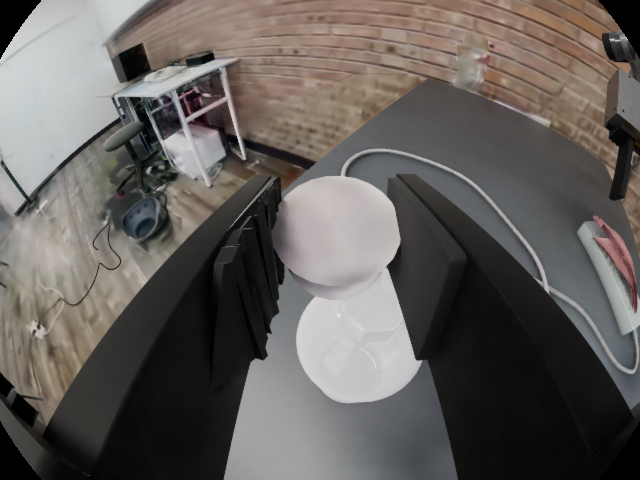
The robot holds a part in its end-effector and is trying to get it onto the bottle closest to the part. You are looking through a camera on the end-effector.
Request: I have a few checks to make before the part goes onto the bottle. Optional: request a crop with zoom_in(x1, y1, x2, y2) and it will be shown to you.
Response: zoom_in(250, 160, 490, 400)
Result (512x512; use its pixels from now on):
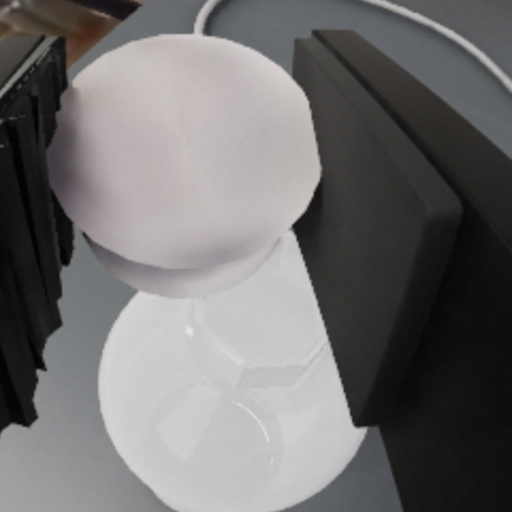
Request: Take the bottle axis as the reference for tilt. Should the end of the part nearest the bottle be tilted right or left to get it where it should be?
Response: right
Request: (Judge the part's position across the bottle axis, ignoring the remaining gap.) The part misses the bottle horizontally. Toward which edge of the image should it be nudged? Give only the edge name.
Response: right
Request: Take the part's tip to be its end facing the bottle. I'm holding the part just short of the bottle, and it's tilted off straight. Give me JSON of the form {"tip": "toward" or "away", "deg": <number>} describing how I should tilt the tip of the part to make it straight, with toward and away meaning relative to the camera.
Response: {"tip": "toward", "deg": 7}
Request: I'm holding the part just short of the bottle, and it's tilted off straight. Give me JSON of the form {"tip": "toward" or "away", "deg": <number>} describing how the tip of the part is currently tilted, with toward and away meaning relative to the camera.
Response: {"tip": "away", "deg": 7}
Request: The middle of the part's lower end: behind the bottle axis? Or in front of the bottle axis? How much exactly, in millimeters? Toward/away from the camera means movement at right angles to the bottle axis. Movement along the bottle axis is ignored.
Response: Behind, 7.0 mm
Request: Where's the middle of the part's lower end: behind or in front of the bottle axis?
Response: Behind
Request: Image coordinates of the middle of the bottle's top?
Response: (268, 295)
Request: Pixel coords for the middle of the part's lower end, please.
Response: (182, 196)
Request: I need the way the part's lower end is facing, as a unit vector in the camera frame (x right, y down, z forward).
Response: [0.05, 0.50, 0.87]
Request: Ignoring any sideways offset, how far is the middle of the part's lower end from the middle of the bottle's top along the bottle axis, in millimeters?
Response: 15.0 mm
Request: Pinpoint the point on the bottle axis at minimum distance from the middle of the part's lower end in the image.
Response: (283, 251)
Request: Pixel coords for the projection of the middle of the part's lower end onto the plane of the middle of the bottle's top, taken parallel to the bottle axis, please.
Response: (183, 246)
